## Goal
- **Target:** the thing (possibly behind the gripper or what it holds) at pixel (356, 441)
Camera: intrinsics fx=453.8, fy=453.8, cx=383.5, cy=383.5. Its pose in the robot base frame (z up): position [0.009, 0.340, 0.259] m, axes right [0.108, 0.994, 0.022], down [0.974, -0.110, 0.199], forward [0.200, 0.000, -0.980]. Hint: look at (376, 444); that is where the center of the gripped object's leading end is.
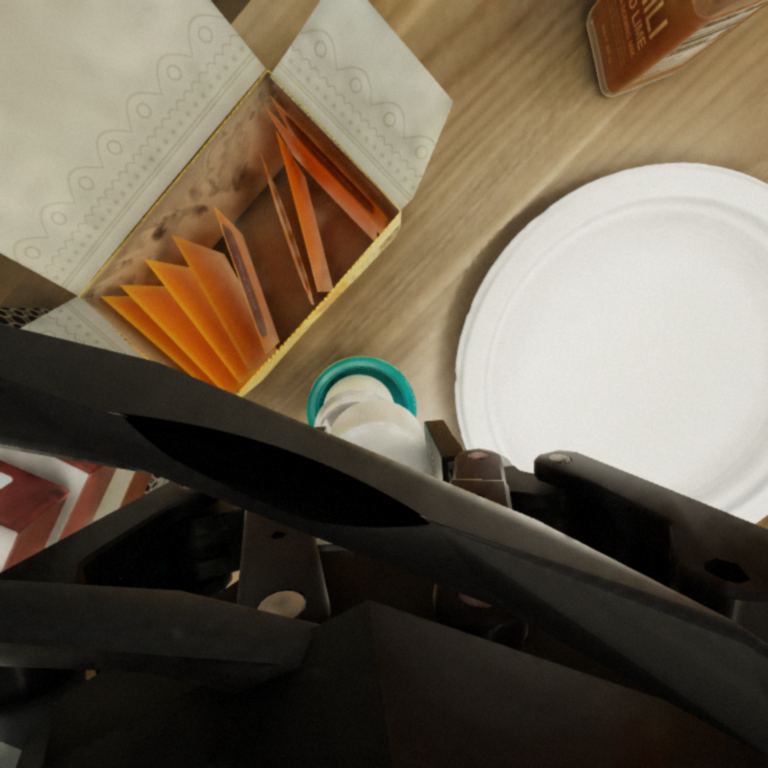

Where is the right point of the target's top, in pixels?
(397, 443)
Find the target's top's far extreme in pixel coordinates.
(354, 480)
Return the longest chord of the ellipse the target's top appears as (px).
83 px
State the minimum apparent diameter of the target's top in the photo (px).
79 px
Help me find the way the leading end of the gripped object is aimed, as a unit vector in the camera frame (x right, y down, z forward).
[-0.04, -0.32, 0.95]
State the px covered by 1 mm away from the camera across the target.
2.7
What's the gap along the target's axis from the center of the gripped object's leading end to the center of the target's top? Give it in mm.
9.4 mm
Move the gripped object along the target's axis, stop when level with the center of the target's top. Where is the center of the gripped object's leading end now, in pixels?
(376, 435)
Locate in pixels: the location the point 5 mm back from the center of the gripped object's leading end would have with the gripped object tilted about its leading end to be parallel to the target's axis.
(376, 449)
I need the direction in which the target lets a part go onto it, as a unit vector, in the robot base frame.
[0.00, 0.00, -1.00]
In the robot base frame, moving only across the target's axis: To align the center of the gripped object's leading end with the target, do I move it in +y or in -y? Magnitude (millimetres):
-y, 7.4 mm
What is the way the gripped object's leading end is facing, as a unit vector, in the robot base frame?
[-0.13, 0.00, -0.99]
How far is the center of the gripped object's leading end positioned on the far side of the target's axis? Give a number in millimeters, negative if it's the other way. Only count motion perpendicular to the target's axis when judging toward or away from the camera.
-2.6
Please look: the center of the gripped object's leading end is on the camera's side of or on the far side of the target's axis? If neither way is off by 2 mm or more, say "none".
Camera's side
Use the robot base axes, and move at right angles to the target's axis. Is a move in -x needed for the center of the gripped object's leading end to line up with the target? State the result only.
No
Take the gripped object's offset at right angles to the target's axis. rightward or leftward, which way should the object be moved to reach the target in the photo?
leftward
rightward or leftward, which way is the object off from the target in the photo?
rightward
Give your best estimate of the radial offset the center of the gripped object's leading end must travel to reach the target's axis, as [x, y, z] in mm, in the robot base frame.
[1.4, -7.4, 0.0]
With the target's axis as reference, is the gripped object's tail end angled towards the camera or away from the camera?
Away
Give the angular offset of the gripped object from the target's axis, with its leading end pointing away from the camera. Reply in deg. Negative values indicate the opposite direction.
-7
